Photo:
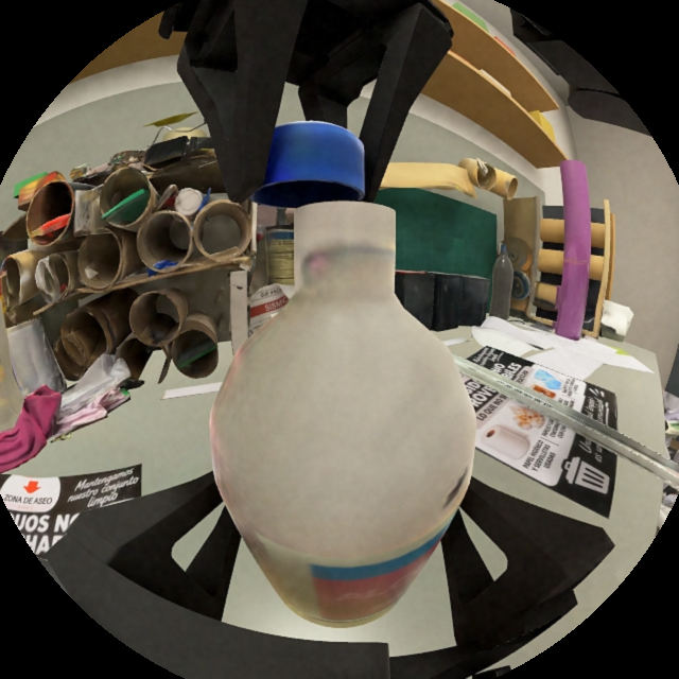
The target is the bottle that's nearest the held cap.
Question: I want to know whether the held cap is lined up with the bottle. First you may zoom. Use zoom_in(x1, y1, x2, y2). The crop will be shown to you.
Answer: zoom_in(160, 40, 480, 360)
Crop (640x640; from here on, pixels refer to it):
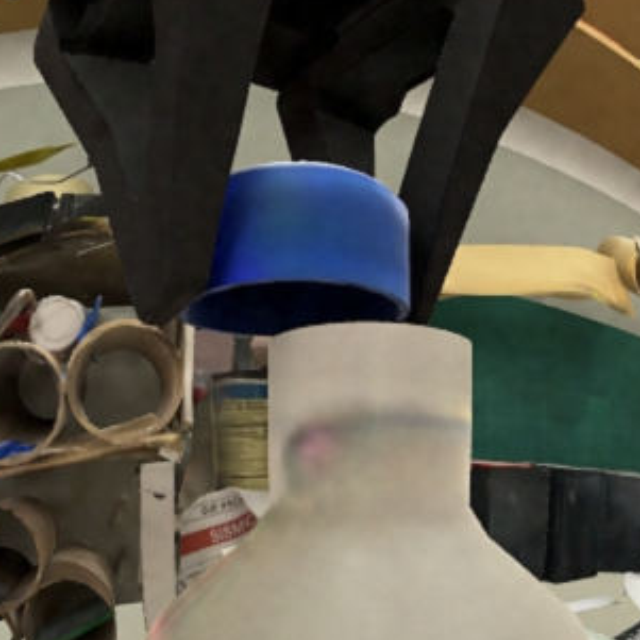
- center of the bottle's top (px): (369, 344)
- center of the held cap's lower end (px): (293, 314)
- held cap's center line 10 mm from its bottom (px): (294, 242)
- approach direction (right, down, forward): [0.00, 0.95, 0.30]
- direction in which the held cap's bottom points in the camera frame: [-0.01, 0.96, 0.28]
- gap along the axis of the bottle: 4.4 mm
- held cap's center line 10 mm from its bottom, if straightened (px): (294, 242)
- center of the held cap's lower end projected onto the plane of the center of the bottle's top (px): (292, 347)
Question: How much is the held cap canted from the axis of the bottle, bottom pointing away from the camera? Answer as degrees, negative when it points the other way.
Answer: -1
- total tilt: 1°
